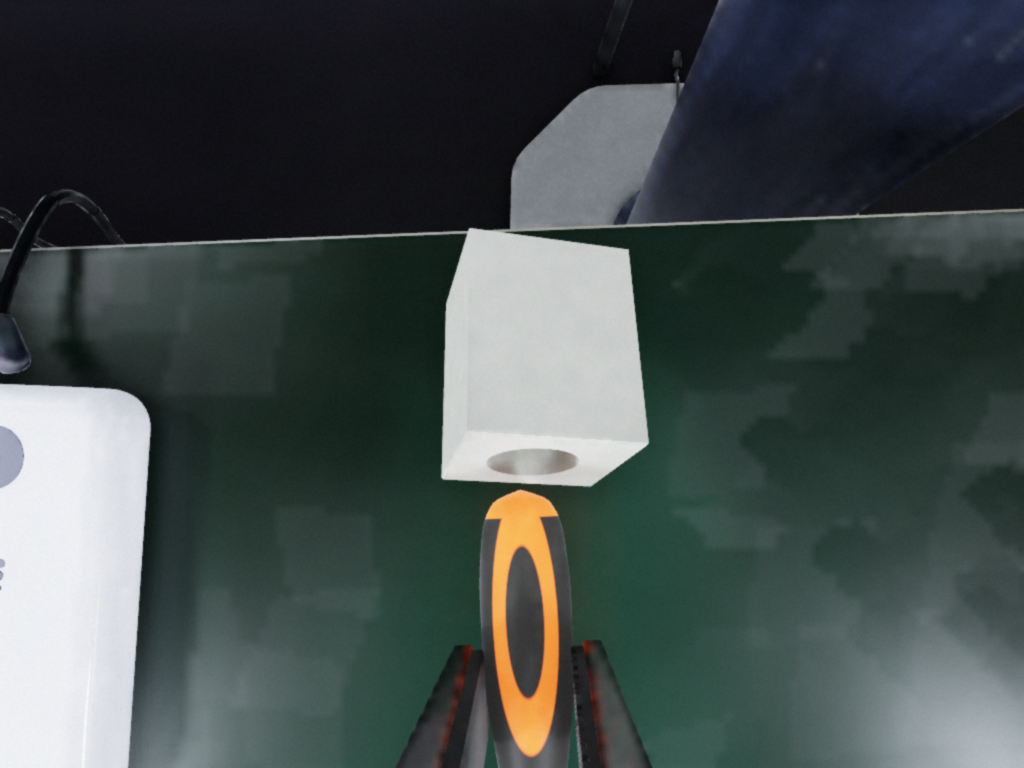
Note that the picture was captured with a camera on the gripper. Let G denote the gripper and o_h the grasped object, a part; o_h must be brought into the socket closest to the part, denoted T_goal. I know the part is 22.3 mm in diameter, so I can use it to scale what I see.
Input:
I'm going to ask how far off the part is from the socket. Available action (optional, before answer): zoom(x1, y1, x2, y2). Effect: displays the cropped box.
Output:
zoom(160, 198, 730, 768)
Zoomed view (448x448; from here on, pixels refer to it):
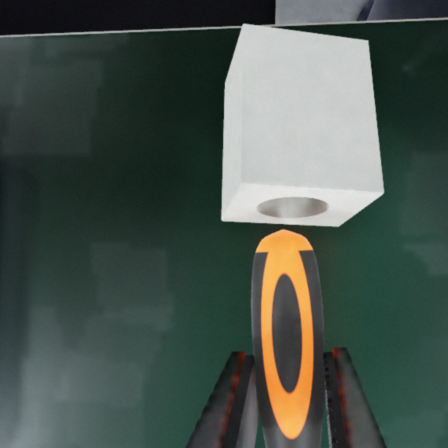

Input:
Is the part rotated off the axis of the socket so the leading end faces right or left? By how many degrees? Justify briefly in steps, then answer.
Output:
Leading end at (283,229)
50 mm back along its center line: (290,396)
If it were straight, that would be at (287,402)
The difference has a component of 3.4 px right
At about 3.41 px/mm, that's 3.4 / 3.41 = 1.0 mm
Its tail end leans asin(1.0 / 50) = 1° that way, so its leading end points left
Final answer: 1° left

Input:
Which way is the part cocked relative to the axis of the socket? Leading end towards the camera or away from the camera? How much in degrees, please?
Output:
12° towards

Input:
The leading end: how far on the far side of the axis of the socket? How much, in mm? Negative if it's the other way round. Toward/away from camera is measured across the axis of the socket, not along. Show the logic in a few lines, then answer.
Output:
Leading end at (283,229), socket at (292,208)
Gap along the axis ≈ 6.1 mm
Pushed straight in, it lands at (282,210)
Its miss has a component of 2.4 px away from the camera
Scale that way ≈ 0.88 px/mm
Offset = 2.4 / 0.88 = 2.7 mm
Final answer: 2.7
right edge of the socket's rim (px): (329,207)
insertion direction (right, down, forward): [-0.02, -0.92, 0.40]
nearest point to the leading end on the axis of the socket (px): (293,226)
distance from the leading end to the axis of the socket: 4.3 mm
